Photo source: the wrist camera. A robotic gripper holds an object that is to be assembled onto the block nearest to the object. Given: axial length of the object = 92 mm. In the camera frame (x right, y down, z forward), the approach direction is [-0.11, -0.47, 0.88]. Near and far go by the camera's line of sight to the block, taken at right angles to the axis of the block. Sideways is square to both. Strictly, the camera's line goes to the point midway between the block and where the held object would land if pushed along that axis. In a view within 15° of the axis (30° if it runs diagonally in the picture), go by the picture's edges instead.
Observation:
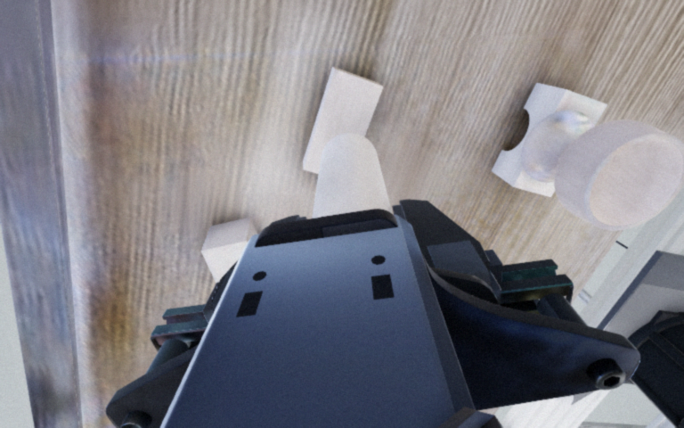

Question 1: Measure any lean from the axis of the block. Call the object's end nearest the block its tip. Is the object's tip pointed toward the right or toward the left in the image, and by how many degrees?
Toward the right, 6°
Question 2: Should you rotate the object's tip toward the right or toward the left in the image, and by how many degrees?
Toward the left, 6°
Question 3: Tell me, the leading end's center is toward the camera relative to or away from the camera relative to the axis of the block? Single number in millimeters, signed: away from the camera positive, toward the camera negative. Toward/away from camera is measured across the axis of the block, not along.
8.3
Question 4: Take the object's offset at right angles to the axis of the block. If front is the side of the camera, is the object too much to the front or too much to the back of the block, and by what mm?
Too much to the back, 8.3 mm.
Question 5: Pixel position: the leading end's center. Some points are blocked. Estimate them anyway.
(349, 160)
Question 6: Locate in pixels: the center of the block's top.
(341, 130)
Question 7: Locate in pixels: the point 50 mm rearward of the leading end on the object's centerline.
(351, 204)
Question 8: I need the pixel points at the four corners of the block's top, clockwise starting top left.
(334, 68), (384, 86), (347, 182), (302, 170)
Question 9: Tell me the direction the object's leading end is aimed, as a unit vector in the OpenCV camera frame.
[0.00, -0.48, 0.88]
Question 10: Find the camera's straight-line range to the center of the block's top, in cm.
21.4 cm
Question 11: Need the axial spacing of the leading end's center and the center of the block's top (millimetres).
28.9 mm
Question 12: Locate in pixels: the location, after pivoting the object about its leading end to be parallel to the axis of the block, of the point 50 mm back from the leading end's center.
(365, 202)
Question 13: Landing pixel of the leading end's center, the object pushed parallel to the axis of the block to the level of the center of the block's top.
(342, 144)
